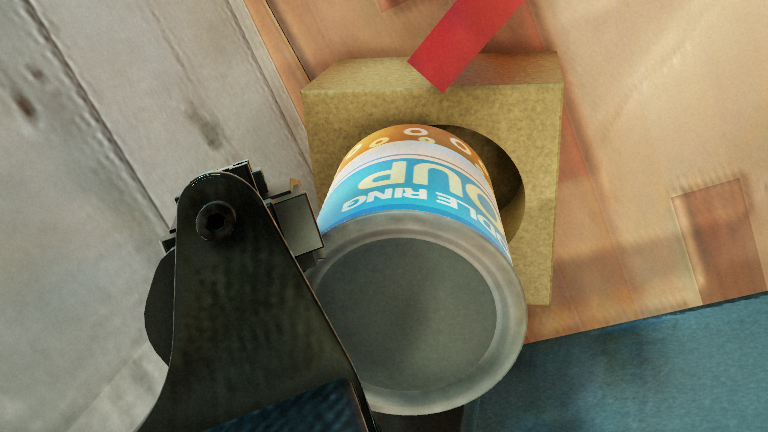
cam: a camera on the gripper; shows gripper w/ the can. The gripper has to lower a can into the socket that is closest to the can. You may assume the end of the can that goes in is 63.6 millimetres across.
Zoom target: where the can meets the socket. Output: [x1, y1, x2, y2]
[290, 60, 630, 400]
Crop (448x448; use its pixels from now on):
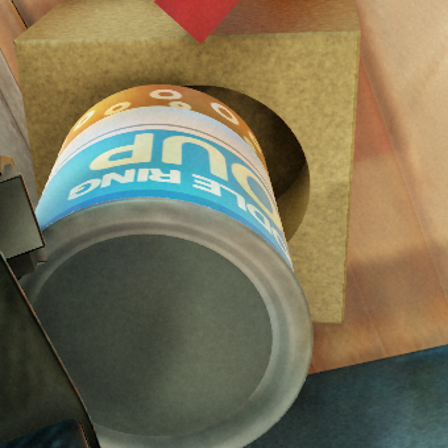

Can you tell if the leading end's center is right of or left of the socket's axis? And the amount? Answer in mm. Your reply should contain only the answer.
11.9 mm left

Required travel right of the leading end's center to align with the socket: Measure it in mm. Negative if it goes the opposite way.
11.9

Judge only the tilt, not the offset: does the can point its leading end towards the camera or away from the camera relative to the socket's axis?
Away

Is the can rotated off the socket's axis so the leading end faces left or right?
Left

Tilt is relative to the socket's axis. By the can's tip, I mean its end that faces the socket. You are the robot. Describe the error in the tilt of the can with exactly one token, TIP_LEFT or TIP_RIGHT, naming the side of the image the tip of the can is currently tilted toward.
TIP_LEFT

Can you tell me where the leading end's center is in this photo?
(160, 187)

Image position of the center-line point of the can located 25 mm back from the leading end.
(157, 224)

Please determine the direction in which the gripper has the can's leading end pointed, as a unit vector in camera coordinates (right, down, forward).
[0.07, -0.42, 0.90]

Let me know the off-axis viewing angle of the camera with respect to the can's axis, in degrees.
24

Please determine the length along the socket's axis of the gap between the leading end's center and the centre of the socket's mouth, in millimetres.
10.2

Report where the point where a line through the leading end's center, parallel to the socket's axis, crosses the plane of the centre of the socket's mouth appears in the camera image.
(165, 172)

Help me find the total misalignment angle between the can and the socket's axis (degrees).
9
